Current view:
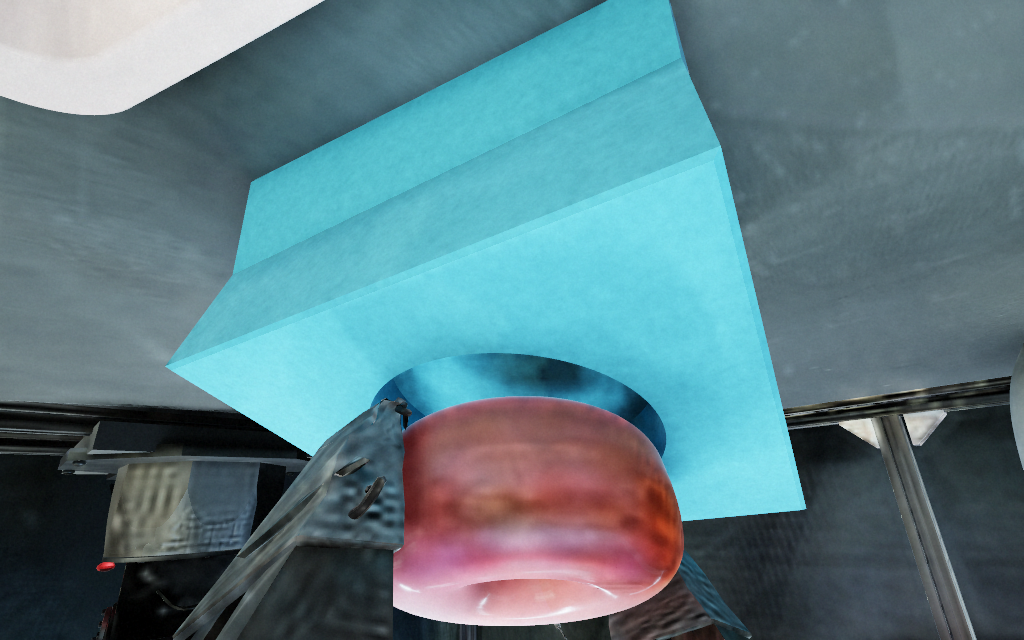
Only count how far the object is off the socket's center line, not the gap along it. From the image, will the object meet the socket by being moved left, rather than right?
Yes

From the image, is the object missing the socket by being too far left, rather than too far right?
No

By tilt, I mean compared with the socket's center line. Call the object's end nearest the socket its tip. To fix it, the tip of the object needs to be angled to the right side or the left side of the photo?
It needs to be angled to the right side.

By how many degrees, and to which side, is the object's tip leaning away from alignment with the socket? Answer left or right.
6 degrees, left
